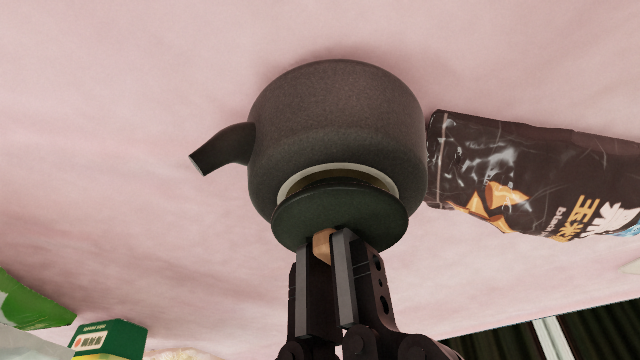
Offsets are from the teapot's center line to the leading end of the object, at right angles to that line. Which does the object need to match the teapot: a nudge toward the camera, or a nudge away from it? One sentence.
It needs a nudge away from the camera.
